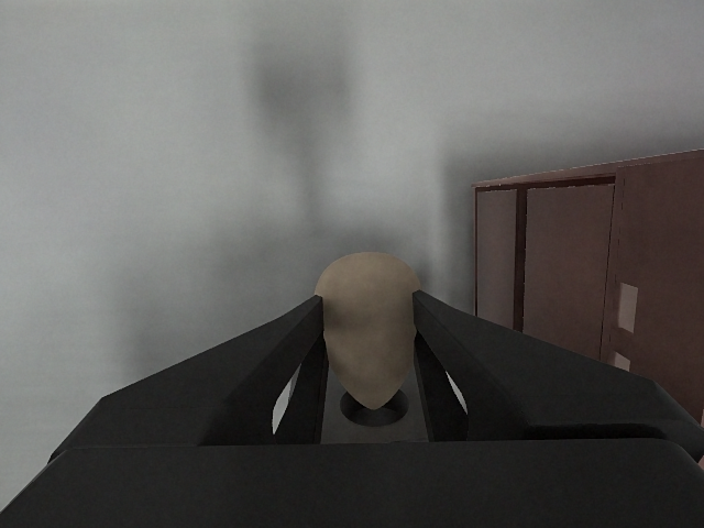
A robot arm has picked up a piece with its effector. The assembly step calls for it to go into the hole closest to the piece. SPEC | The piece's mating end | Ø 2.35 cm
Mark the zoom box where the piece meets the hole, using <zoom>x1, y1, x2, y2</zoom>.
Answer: <zoom>290, 210, 580, 500</zoom>
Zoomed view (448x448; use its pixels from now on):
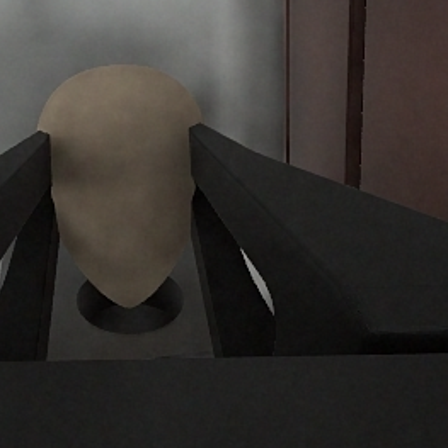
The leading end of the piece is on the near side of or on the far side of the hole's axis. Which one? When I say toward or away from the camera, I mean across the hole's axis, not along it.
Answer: Near side
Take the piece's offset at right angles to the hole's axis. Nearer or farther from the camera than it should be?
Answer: nearer
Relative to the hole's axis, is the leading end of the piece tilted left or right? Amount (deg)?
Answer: 0°
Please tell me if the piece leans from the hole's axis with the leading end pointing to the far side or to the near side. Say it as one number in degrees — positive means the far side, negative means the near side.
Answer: -11
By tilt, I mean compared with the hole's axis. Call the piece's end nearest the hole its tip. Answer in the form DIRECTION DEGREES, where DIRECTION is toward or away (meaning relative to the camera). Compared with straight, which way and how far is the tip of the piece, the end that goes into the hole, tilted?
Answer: toward 11
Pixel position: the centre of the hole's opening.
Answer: (129, 296)
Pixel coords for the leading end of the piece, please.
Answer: (129, 307)
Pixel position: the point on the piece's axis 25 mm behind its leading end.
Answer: (123, 201)
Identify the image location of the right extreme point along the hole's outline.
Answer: (183, 295)
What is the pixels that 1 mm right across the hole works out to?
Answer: 4.1
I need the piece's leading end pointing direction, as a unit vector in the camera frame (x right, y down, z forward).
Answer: [0.05, 1.00, 0.02]
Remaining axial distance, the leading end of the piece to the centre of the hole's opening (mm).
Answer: 1.1 mm
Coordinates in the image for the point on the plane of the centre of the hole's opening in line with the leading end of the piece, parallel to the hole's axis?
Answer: (129, 311)
